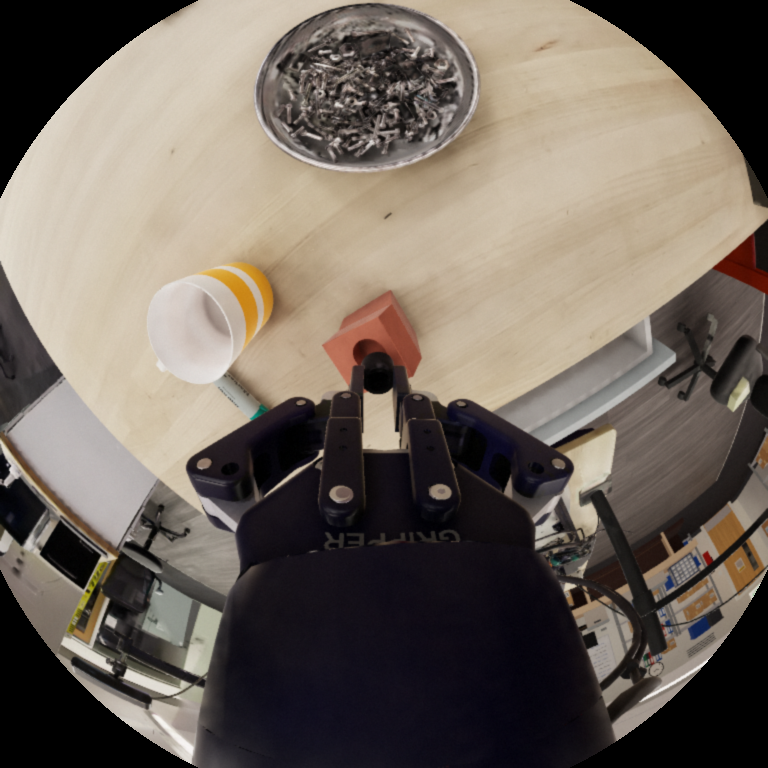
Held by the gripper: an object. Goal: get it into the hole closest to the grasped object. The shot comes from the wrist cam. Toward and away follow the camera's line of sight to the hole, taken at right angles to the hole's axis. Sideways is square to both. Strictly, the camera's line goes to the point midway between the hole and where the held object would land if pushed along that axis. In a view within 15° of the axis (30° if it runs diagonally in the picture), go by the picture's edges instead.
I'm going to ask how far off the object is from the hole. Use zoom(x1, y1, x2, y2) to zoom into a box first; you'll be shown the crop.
zoom(340, 310, 440, 410)
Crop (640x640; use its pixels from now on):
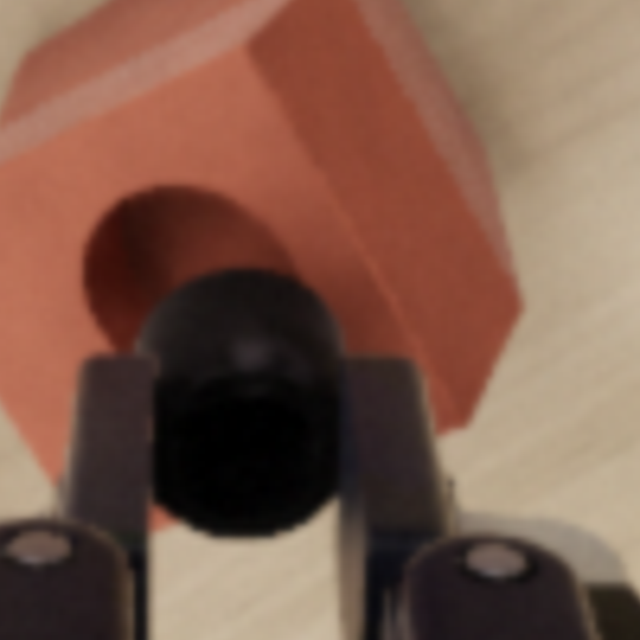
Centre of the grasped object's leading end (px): (239, 359)
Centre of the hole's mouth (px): (191, 293)
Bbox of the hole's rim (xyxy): [82, 185, 303, 395]
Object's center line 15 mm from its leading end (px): (245, 445)
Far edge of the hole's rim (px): (135, 369)
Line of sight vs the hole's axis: 36°
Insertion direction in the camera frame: [0.33, -0.53, 0.78]
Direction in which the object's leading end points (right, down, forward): [-0.06, -0.57, 0.82]
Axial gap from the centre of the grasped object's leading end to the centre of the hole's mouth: 5.0 mm
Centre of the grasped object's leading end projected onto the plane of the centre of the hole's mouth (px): (256, 334)
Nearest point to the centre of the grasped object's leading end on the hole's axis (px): (172, 316)
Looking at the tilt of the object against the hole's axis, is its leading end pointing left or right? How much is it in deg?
Left, 19°
